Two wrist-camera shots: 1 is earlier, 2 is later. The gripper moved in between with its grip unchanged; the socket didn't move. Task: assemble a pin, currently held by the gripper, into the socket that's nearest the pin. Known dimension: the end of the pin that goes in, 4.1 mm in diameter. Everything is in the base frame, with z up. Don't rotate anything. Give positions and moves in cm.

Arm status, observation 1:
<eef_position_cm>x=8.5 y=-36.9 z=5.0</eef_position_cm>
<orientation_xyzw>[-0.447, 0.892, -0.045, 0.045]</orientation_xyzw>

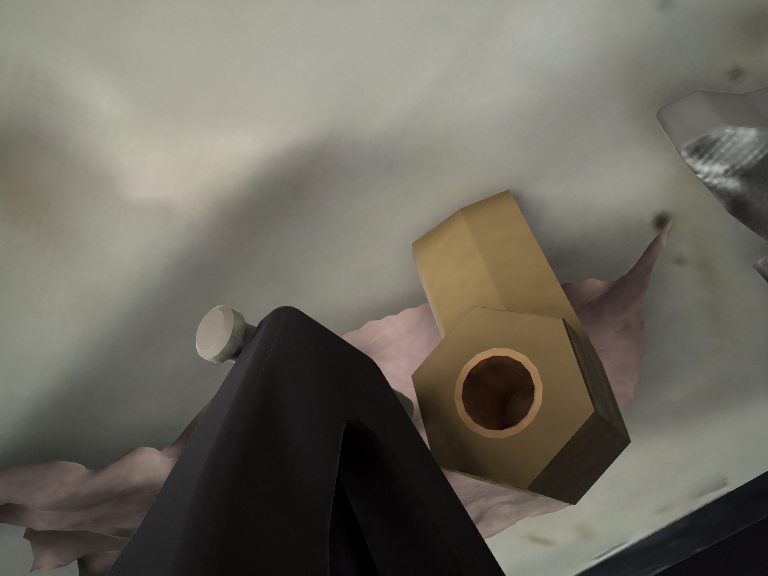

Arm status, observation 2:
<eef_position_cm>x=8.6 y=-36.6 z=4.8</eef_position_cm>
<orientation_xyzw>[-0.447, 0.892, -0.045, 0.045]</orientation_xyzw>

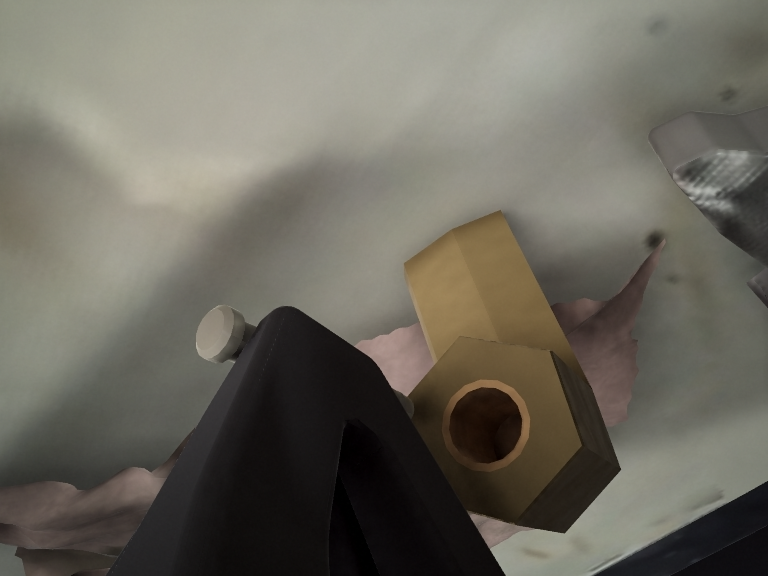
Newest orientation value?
[-0.447, 0.892, -0.045, 0.045]
